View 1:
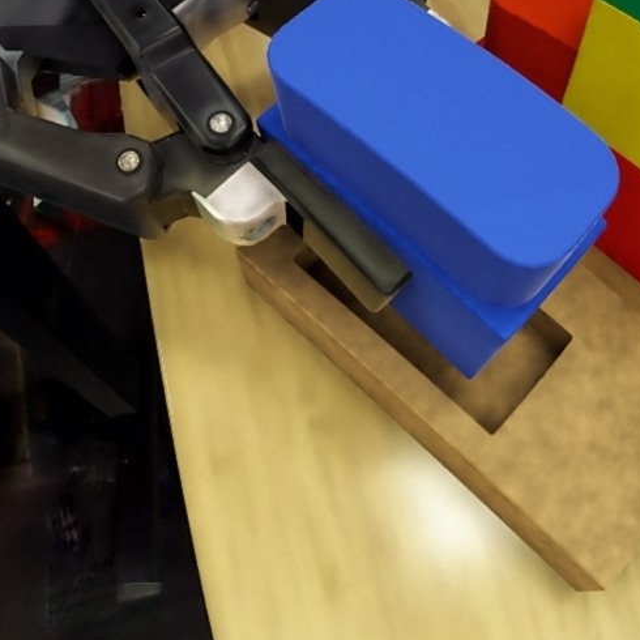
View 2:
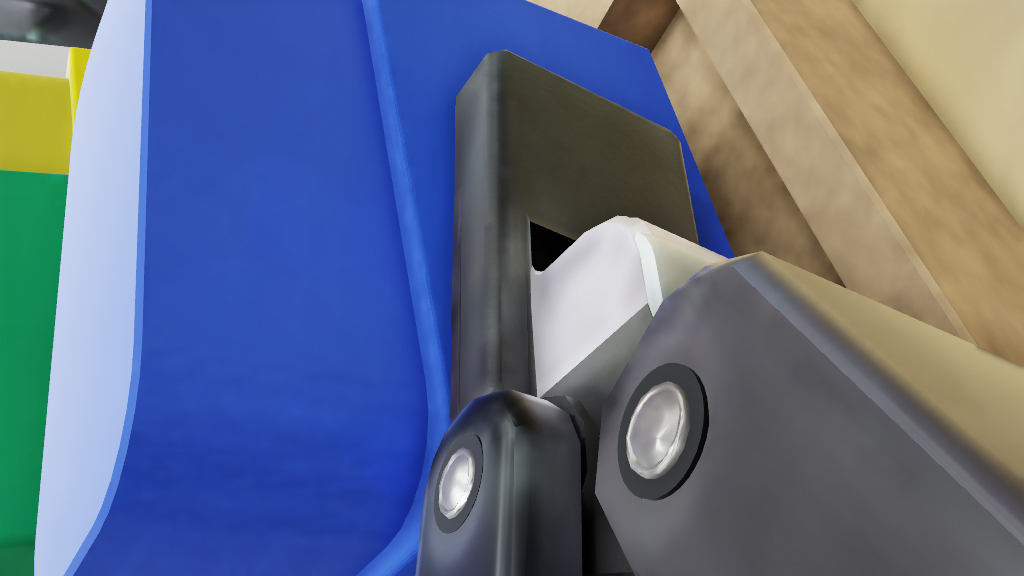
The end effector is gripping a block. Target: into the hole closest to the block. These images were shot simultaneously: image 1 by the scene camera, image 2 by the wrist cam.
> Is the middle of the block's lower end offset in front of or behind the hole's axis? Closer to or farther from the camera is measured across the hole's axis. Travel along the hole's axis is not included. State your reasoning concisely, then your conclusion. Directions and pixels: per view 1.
View 1: leading end at (416, 243), hole at (433, 297)
View 2: leading end at (640, 331), hole at (673, 232)
Let g be the gap along the axis, d the offset away from view 1's camera, and s the offset to the right in view 1
s ≈ -6.5 mm
In view 1 it looks 11.4 mm out along the axis: 0.47 g + 0.88 d + 0.04 s = 11.4
In view 2 it looks 2.9 mm out along the axis: 0.78 g + 0.18 d + 0.59 s = 2.9
Solving: g = 6.4 mm, d = 9.9 mm
Answer: Behind
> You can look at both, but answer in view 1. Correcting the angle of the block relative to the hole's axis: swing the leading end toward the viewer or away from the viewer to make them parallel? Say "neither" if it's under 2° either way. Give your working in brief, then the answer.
Leading end at (416, 243)
50 mm back along its center line: (435, 128)
If it were straight, that would be at (437, 92)
The difference has a component of 33.1 px toward the viewer
At about 4.09 px/mm, that's 33.1 / 4.09 = 8.1 mm
Its back end leans asin(8.1 / 50) = 9° that way, so its leading end points away from the viewer
Answer: Toward
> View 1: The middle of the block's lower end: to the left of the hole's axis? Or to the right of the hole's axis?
Left
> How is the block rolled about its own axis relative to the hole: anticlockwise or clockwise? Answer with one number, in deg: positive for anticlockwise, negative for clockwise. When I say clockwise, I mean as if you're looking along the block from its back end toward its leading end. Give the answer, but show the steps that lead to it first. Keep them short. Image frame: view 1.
Across its leading end, its midline runs from (324, 164) to (514, 333)
Matched to the hole, that would run from (322, 166) to (516, 331)
So it's rolled about 1° clockwise
Answer: -1
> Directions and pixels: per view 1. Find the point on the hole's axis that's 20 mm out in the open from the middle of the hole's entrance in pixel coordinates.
(443, 254)
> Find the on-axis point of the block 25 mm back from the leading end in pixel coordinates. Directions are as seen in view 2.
(447, 291)
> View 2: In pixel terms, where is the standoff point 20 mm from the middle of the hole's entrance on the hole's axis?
(526, 222)
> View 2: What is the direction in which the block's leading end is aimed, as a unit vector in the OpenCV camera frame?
[0.83, 0.18, 0.52]
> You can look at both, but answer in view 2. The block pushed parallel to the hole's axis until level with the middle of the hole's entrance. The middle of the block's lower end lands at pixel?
(684, 331)
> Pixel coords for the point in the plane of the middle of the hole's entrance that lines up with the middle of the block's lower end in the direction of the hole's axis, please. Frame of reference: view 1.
(414, 257)
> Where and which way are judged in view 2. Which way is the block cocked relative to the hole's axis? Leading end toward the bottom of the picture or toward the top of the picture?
Down
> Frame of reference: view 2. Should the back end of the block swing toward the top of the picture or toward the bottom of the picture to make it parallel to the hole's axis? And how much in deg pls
9° down
